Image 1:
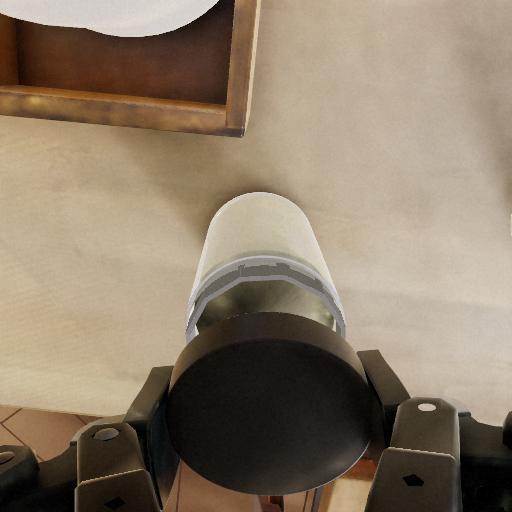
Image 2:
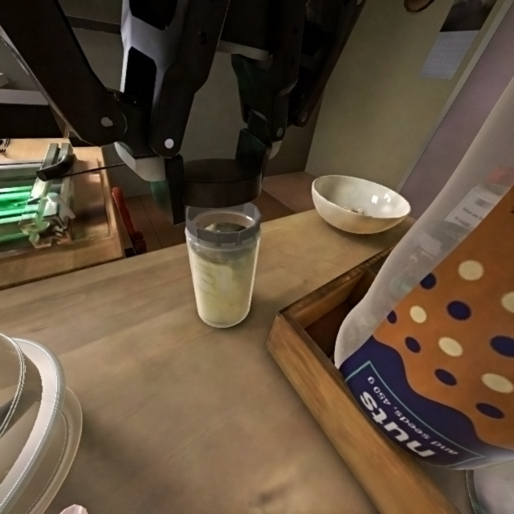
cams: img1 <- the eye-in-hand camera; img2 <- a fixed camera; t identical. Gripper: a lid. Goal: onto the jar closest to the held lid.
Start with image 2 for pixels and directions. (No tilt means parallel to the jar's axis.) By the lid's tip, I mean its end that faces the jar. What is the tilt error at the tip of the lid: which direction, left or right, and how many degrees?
Right, 4°
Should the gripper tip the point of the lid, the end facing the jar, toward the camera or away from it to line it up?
Away from it
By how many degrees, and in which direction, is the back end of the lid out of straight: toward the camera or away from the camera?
4°, away from the camera
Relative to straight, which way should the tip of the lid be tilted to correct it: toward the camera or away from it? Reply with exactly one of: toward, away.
away
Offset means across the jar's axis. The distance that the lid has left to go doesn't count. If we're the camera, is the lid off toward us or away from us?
away from us
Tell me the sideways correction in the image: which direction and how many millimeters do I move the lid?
Right, 4.0 mm
